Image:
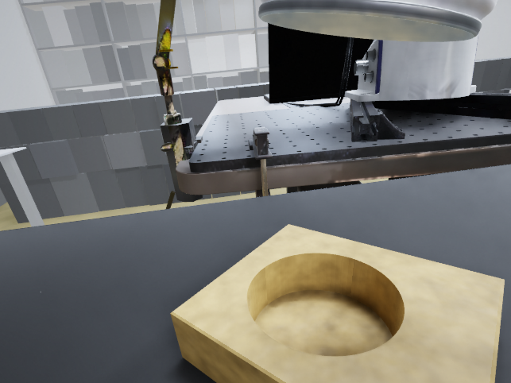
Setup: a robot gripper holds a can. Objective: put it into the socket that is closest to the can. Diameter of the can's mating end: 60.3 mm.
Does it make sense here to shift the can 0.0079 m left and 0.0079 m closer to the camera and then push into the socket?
No. Tilt the can's tail end 11° left, pivoting on its bottom. Then make that move, and slide it straight in.
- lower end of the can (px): (358, 29)
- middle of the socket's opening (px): (320, 293)
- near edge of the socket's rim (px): (315, 354)
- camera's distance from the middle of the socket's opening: 13.0 cm
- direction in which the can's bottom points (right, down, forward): [-0.10, 0.86, 0.50]
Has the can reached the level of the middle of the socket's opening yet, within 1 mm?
no
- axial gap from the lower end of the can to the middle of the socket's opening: 0.0914 m
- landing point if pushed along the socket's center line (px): (340, 283)
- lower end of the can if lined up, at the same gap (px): (329, 31)
